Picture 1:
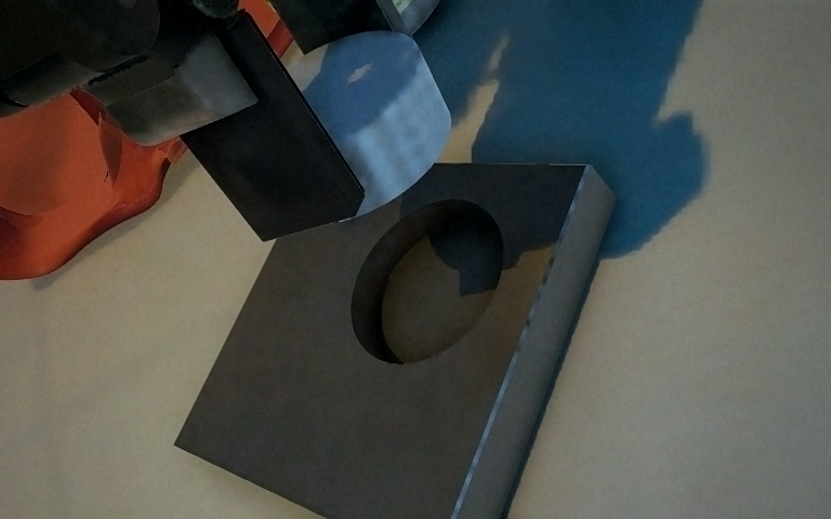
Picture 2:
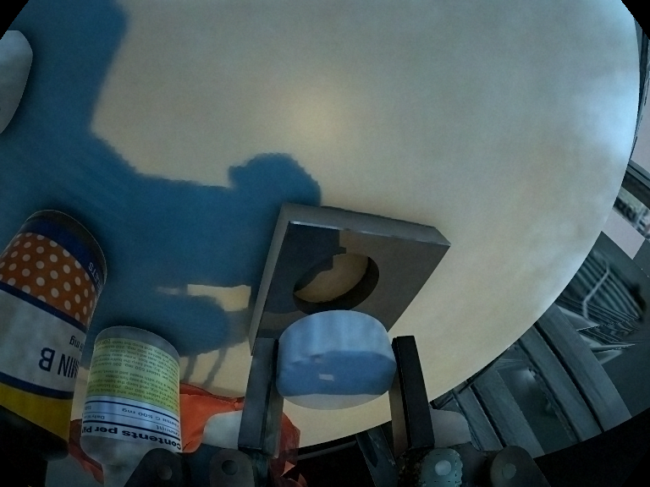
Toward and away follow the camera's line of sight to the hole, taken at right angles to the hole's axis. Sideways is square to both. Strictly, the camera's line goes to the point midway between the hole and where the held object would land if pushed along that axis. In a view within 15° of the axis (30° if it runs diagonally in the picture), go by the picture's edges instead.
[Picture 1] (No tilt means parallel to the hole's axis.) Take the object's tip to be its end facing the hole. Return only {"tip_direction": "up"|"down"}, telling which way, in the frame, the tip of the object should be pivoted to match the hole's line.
{"tip_direction": "up"}
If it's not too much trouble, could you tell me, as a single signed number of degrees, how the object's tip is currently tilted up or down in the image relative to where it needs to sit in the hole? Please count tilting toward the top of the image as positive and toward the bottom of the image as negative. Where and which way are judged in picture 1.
-15°
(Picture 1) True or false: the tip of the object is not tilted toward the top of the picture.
True
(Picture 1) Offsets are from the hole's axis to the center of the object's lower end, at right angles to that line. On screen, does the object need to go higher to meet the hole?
No
